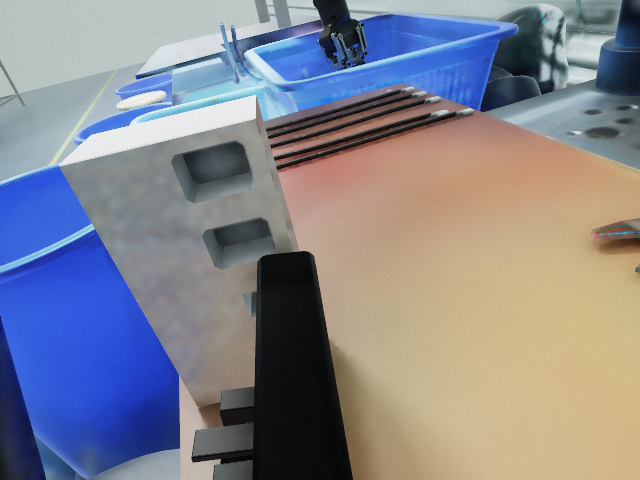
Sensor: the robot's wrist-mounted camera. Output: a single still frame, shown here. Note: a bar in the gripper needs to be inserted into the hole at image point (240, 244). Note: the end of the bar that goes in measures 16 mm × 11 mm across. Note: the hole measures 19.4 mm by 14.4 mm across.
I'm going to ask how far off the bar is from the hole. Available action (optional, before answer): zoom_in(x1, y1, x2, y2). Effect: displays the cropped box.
zoom_in(150, 200, 420, 470)
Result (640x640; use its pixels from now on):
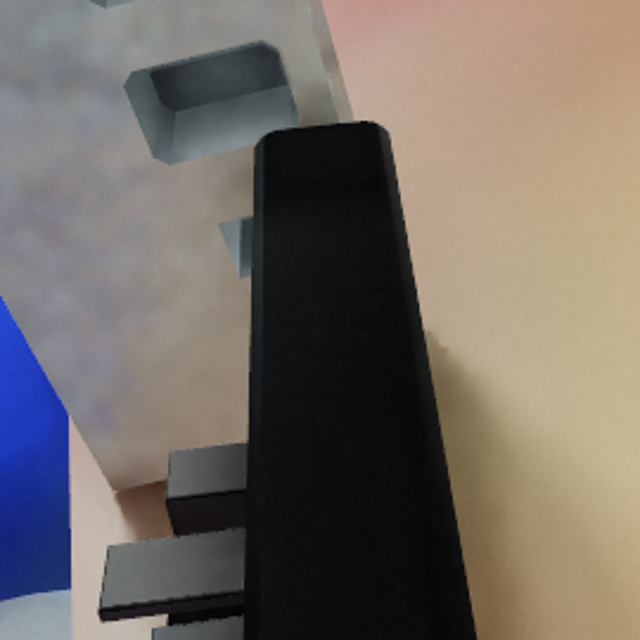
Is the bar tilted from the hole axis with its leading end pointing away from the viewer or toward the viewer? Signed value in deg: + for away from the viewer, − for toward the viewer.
-1
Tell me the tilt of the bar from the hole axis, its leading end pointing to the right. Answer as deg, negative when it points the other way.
1
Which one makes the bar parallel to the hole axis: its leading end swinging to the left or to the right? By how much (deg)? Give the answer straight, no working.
left, 1 deg
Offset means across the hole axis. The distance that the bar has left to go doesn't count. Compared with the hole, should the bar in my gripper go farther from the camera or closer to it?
It should go closer to the camera.
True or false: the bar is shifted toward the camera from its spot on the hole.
False
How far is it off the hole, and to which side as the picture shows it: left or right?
13.4 mm to the right
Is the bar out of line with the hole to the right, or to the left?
right
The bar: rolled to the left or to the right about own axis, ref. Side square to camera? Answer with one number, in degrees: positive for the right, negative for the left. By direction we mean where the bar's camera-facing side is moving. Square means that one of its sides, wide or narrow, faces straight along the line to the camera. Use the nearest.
-2
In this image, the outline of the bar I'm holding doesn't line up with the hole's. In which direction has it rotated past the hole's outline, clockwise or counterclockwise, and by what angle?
Clockwise, 9°.
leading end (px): [324, 156]
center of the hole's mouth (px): [214, 104]
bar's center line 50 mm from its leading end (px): [352, 519]
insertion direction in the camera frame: [-0.12, -0.52, 0.85]
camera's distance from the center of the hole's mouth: 12.8 cm
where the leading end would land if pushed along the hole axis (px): [321, 126]
